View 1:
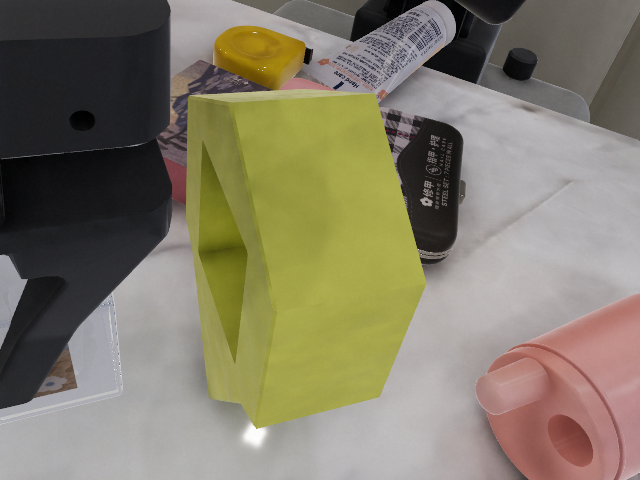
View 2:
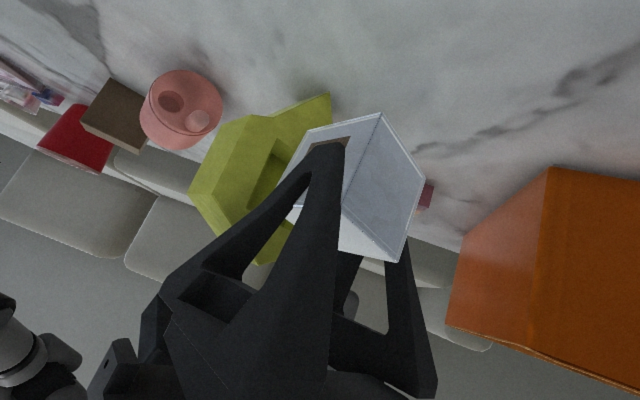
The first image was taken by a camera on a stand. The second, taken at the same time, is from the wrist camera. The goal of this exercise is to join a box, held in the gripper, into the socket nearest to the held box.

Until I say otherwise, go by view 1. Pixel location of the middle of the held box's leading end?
(104, 279)
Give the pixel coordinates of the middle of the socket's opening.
(218, 252)
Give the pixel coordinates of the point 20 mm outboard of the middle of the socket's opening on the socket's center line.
(144, 264)
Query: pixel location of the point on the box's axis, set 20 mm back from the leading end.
(16, 294)
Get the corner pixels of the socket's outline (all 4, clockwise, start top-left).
(202, 138), (248, 253), (235, 366), (198, 252)
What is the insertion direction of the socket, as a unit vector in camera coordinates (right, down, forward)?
[0.92, -0.14, 0.36]
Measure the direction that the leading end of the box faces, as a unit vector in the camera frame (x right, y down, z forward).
[0.92, -0.16, 0.37]
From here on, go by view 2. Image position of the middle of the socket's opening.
(290, 189)
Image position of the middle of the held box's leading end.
(316, 190)
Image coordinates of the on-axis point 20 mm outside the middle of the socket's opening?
(312, 190)
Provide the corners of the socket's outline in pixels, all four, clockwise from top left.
(276, 137), (325, 175), (302, 236), (245, 208)
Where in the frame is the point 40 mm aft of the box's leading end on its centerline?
(383, 191)
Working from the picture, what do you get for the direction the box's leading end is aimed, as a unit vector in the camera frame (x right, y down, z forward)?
[-0.68, -0.03, 0.73]
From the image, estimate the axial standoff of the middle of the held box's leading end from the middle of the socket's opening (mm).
30.5 mm
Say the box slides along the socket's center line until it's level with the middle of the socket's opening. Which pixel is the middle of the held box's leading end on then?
(280, 189)
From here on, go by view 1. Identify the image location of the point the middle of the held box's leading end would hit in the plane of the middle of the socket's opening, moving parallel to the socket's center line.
(225, 260)
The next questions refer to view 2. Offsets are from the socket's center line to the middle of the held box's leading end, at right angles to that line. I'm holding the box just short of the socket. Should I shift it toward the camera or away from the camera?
I should shift it away from the camera.
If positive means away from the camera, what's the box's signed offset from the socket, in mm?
-7.2 mm
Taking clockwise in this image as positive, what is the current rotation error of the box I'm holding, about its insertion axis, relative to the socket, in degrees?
+7.0°
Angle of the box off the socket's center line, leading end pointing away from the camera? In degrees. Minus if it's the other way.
0.8
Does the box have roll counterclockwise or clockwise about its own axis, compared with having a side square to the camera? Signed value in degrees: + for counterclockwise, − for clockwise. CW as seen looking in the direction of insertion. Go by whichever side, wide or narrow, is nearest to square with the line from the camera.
-33.3
